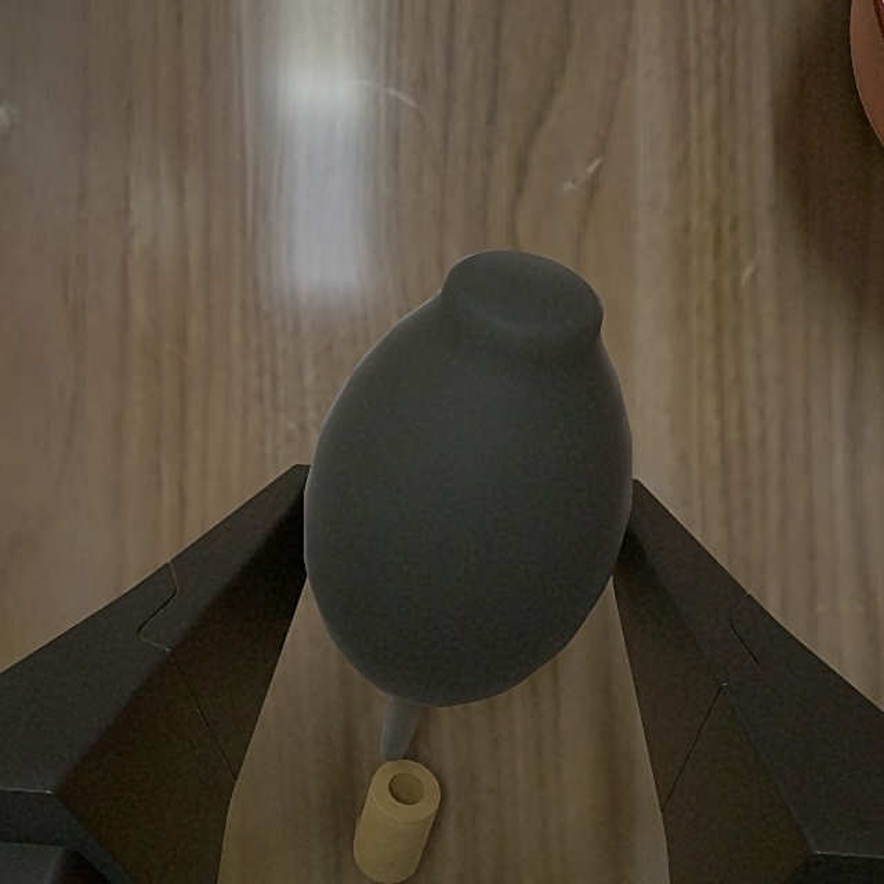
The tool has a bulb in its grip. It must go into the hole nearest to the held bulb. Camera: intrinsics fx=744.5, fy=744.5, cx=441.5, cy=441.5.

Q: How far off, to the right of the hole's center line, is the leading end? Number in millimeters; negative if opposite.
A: -6

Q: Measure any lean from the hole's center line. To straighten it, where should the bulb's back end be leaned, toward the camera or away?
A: It should be leaned away from the camera.

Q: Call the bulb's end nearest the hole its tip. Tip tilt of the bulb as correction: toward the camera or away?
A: As correction, the tip should be tilted 16° toward the camera.
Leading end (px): (392, 750)
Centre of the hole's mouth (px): (406, 788)
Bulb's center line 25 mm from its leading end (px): (406, 700)
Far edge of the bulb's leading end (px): (396, 738)
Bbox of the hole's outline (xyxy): [388, 772, 424, 805]
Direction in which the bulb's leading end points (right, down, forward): [-0.17, 0.73, 0.66]
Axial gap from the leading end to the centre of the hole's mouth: 12 mm
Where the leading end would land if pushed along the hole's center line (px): (382, 781)
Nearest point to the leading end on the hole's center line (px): (416, 757)
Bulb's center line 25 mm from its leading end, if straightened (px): (414, 676)
